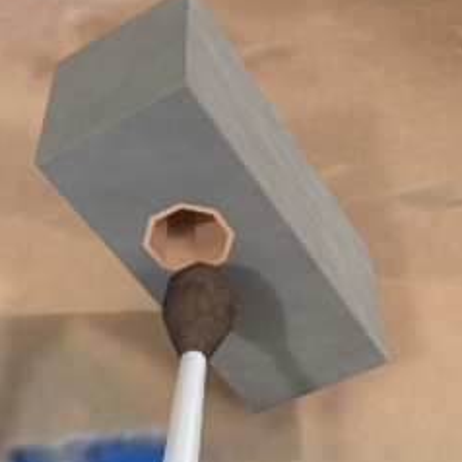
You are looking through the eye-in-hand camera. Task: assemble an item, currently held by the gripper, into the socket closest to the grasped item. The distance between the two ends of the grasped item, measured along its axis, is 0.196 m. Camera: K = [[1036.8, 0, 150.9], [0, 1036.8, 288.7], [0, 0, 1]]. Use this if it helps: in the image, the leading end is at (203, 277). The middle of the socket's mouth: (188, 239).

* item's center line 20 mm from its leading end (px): (193, 360)
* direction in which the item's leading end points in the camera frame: [0.12, -0.63, 0.76]
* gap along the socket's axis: 7.6 mm
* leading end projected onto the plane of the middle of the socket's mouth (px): (203, 247)
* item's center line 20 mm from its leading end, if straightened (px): (202, 365)

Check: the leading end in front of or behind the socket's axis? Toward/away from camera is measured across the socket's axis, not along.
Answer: behind

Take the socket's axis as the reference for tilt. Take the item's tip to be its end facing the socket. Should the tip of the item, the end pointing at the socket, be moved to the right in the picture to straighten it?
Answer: No

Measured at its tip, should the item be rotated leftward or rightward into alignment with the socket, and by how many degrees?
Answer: Leftward, 4°

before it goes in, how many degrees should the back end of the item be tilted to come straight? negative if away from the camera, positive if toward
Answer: -3°

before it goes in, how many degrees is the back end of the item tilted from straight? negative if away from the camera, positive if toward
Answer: +3°

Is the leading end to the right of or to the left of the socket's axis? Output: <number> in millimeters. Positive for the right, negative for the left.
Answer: 2.6
